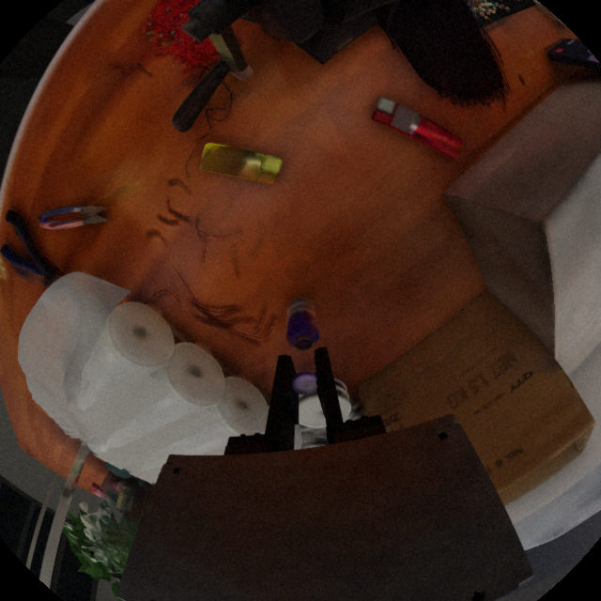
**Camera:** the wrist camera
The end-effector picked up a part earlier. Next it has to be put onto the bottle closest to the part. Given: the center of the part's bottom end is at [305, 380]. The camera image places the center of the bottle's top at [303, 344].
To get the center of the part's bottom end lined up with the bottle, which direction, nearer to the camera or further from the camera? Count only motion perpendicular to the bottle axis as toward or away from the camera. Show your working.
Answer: Leading end at [305, 380], bottle at [303, 344]
Gap along the axis ≈ 29.7 mm
Pushed straight on, it lands at [303, 350]
Its miss has a component of 6.3 px further from the camera
Scale that way ≈ 0.98 px/mm
Offset = 6.3 / 0.98 = 6.4 mm
Answer: nearer

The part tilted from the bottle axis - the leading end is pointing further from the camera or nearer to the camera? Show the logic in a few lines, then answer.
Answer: If it were straight, the part would be seen about 49° from end-on
It's seen about 37° from end-on
Its tail end leans 49 - 37 = 12° nearer to the camera, so its leading end points further from the camera
Answer: further

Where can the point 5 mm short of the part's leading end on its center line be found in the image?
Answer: [305, 384]

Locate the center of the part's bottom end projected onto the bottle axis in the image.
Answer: [305, 373]

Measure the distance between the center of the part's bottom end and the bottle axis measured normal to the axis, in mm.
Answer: 6.5
